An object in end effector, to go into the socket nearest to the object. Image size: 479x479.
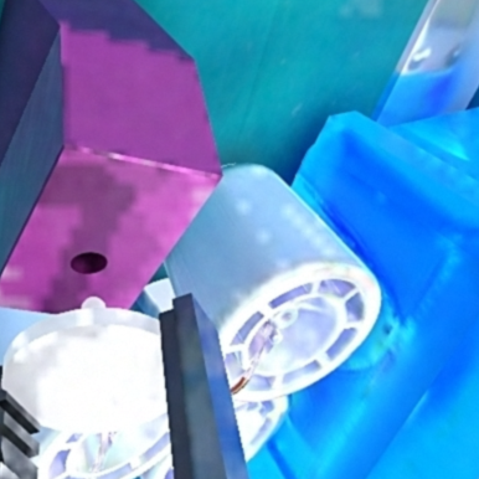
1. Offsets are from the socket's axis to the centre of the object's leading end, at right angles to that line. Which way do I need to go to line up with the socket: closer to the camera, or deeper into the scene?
Deeper into the scene.
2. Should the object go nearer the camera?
No
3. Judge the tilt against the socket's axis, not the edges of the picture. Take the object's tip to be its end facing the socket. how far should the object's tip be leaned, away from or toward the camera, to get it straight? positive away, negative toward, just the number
-6°
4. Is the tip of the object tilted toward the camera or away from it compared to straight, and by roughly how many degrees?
Away from the camera, 6°
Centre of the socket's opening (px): (88, 263)
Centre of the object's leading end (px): (93, 302)
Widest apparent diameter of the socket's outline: 37 px
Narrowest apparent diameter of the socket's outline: 21 px
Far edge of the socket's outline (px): (89, 273)
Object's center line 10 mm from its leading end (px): (95, 350)
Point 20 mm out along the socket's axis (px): (94, 360)
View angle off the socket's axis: 57°
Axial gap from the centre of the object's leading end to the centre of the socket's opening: 9.7 mm
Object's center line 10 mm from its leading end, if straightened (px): (96, 353)
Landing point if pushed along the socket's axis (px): (90, 257)
